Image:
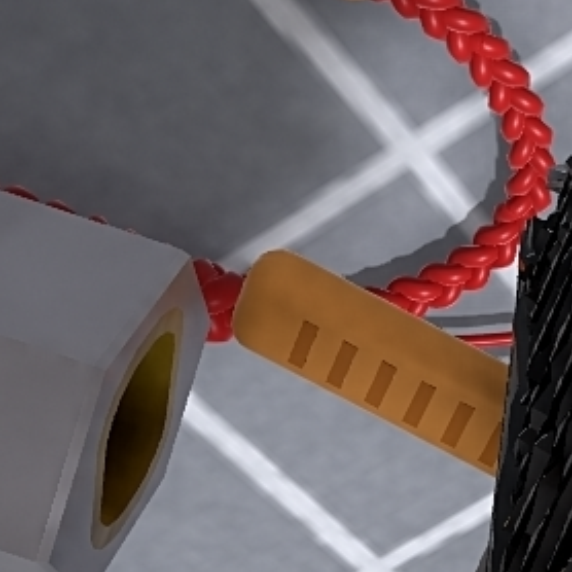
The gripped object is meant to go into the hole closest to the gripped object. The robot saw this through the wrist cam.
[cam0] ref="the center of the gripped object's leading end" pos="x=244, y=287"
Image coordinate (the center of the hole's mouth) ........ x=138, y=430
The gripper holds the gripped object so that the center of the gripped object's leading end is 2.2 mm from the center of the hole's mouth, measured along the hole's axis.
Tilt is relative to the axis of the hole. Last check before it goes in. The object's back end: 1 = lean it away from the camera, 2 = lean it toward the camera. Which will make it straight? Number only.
2

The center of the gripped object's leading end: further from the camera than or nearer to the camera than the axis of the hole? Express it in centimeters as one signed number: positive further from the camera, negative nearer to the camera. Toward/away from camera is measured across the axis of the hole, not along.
0.32

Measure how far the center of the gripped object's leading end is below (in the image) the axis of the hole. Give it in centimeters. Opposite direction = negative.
-0.99

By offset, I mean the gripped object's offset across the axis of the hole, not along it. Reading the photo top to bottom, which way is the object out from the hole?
Toward the top

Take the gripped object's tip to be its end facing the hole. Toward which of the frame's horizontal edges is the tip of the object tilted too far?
Toward the top edge

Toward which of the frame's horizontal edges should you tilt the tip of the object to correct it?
Toward the bottom edge
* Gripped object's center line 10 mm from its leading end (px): x=390, y=363
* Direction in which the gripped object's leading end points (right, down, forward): [-0.88, -0.47, -0.04]
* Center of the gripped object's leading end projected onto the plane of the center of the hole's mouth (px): x=209, y=276
